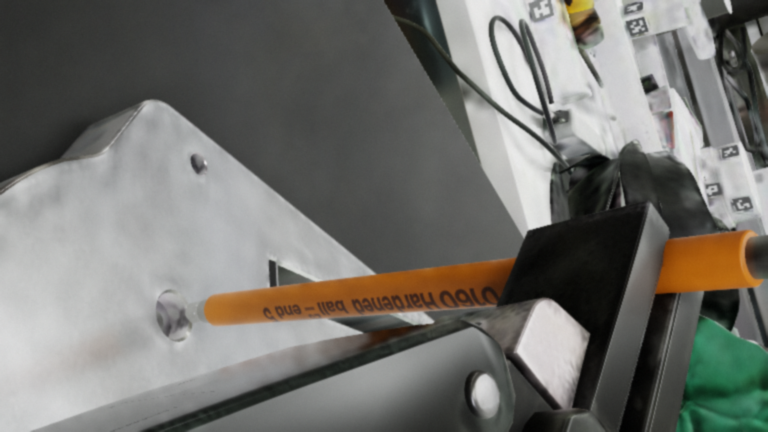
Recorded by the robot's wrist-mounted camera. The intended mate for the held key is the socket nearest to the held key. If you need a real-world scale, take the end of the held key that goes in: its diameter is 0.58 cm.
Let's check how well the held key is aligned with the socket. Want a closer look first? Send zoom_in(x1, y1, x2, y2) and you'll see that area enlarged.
zoom_in(120, 200, 300, 380)
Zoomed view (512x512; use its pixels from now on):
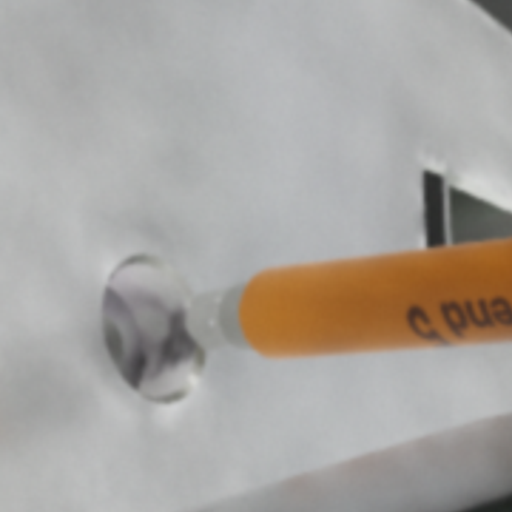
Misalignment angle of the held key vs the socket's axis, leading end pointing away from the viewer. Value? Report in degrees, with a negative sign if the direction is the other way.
21
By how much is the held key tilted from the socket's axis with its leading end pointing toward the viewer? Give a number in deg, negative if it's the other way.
-21
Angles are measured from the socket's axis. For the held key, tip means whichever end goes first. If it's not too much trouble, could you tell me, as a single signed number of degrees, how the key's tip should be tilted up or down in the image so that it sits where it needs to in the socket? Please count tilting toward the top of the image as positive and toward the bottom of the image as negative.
-6°
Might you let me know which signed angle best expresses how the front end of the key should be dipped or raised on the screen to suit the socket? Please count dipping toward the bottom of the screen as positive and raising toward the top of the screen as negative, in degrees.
+6°
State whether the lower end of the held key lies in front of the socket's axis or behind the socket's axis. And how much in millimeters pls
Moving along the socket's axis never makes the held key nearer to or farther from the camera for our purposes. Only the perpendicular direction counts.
behind, 0.5 mm
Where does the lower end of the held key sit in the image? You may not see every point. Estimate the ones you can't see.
(204, 320)
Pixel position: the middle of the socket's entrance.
(155, 328)
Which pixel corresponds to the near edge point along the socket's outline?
(110, 341)
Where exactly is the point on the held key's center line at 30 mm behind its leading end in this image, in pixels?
(409, 299)
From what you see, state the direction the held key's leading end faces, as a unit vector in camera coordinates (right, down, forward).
[-0.68, 0.13, 0.72]
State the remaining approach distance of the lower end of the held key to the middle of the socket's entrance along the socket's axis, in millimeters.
5.0 mm
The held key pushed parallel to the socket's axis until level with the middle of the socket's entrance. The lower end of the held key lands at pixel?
(160, 333)
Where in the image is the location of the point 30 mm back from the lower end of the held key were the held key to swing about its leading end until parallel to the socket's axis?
(491, 234)
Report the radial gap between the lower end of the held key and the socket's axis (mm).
0.7 mm
